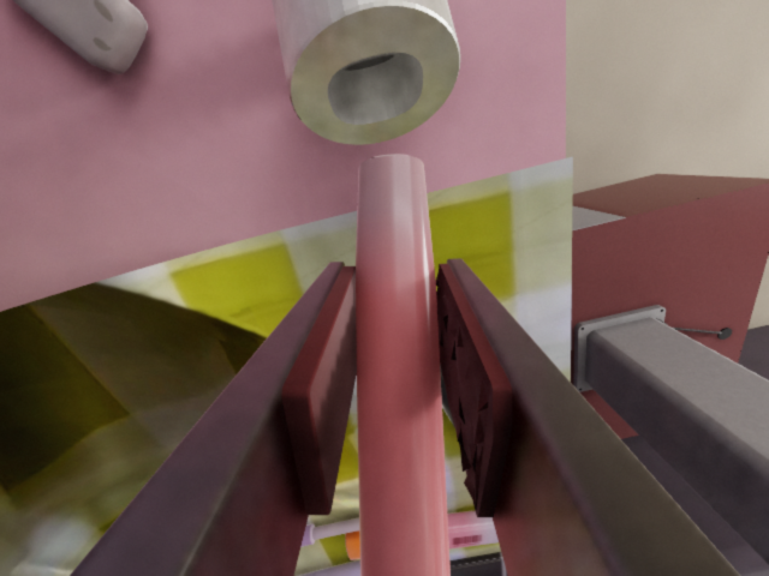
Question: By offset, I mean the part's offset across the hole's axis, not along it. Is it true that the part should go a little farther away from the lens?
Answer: No
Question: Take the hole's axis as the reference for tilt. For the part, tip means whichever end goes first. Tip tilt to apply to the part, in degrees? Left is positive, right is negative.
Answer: +10°
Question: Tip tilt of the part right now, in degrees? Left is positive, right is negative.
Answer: -10°
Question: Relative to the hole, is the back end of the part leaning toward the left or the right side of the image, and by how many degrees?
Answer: Toward the left side, 10 degrees
